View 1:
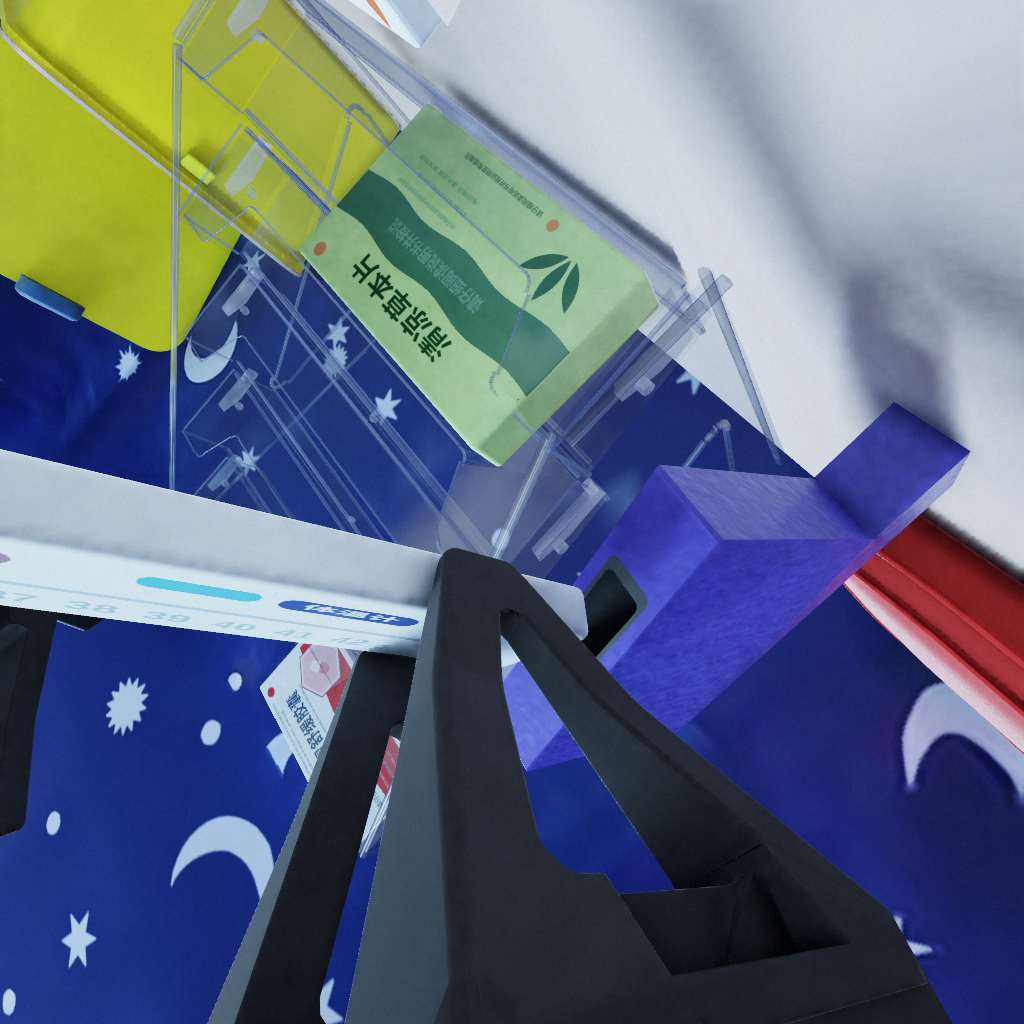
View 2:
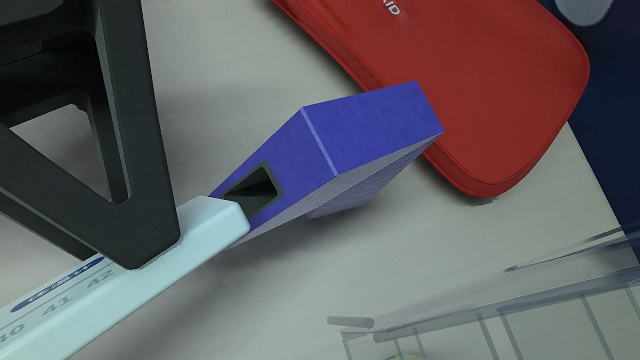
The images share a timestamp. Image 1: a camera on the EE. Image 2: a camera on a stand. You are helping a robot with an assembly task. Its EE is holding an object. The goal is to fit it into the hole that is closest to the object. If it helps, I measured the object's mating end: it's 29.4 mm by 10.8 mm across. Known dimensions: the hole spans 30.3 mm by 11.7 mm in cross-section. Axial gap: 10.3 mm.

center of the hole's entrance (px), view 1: (588, 631)
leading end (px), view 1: (545, 632)
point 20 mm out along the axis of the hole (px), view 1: (515, 640)
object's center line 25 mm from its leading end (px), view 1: (446, 615)
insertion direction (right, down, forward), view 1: [0.80, 0.02, 0.60]
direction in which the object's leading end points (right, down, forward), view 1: [0.78, 0.23, 0.58]
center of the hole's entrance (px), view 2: (248, 195)
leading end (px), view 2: (226, 209)
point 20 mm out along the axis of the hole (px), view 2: (195, 215)
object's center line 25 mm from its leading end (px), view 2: (155, 253)
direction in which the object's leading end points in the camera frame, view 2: [0.68, -0.47, 0.57]
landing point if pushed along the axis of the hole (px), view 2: (252, 199)
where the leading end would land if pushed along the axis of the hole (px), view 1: (581, 628)

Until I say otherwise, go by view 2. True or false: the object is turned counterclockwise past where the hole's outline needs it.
False

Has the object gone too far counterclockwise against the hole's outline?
No

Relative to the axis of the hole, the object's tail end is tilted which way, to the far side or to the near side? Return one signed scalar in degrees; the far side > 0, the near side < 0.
6.9

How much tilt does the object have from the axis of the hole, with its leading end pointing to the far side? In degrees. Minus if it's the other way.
-6.9

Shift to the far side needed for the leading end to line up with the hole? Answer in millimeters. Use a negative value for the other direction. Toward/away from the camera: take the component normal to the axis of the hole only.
1

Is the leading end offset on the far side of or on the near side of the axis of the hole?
near side

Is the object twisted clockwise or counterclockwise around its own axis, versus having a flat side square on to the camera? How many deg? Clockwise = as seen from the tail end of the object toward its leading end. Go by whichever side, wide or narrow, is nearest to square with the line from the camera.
clockwise, 17.2 degrees

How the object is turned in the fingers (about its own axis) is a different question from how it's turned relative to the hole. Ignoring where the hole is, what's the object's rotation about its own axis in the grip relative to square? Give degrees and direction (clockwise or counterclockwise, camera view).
18.2° clockwise

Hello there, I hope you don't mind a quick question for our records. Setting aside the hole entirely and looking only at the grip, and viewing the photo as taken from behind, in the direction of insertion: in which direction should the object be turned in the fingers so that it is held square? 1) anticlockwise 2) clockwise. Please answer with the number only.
1

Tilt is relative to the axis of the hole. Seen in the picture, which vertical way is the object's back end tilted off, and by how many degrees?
Down, 10.4°

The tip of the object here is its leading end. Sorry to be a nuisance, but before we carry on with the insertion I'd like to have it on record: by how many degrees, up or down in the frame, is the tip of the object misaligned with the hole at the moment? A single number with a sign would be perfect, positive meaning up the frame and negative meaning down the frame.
+10.4°
